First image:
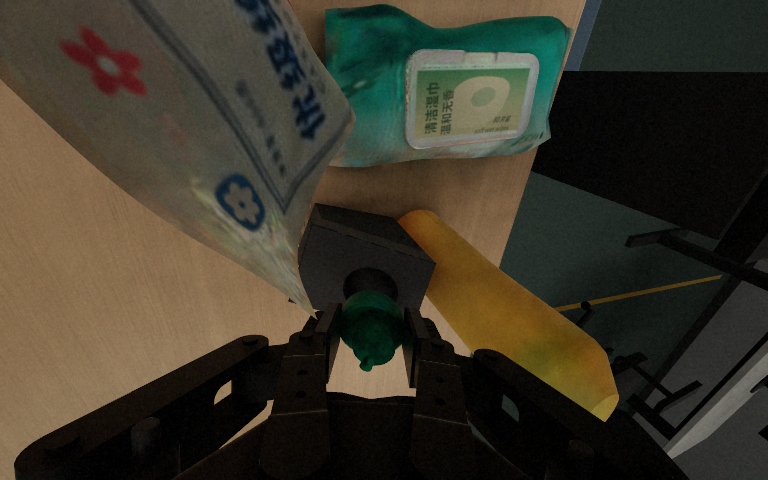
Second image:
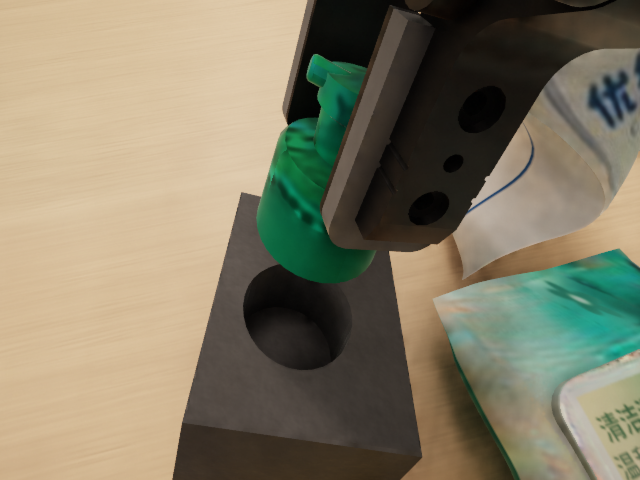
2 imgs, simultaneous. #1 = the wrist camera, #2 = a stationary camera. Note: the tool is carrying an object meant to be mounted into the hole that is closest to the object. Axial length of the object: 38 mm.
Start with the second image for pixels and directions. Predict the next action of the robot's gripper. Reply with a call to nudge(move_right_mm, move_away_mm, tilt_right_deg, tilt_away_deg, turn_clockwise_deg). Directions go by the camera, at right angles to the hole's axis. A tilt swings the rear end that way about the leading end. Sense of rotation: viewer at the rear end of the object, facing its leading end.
nudge(3.1, 2.8, 0, 0, 0)
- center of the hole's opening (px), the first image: (370, 290)
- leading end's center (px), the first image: (372, 315)
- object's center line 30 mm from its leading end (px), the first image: (373, 341)
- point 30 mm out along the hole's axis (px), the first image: (371, 307)
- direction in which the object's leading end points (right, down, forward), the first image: [-0.05, -0.15, 0.99]
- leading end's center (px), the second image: (317, 228)
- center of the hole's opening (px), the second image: (299, 311)
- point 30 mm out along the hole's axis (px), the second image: (329, 233)
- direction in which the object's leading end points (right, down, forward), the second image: [-0.27, 0.73, 0.62]
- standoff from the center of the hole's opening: 32.1 mm
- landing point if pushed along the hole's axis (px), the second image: (286, 314)
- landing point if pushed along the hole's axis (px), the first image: (372, 296)
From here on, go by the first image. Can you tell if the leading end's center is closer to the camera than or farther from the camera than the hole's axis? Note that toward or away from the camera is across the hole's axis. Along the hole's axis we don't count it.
farther
